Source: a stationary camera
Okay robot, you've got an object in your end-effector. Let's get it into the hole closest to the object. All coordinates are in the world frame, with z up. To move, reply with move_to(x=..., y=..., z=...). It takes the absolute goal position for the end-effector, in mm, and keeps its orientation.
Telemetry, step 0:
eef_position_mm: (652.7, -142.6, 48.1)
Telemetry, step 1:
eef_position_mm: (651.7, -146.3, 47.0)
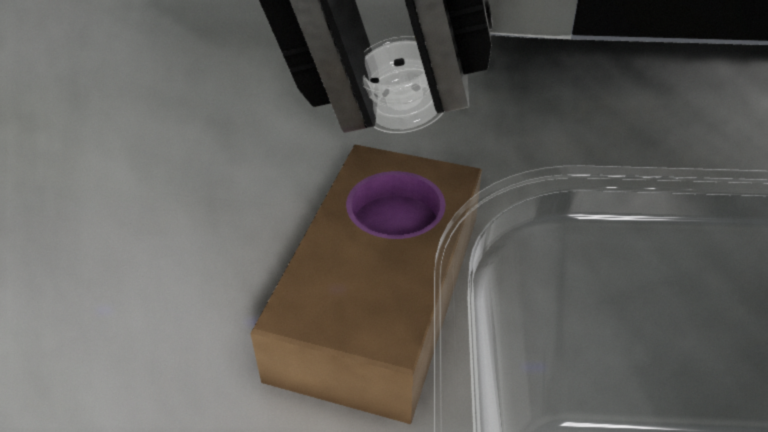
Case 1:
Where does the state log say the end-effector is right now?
(651.7, -146.3, 47.0)

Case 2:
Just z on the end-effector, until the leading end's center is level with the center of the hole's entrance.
move_to(x=651.7, y=-146.3, z=21.1)

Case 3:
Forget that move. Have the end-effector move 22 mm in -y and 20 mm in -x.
move_to(x=631.7, y=-168.3, z=47.0)
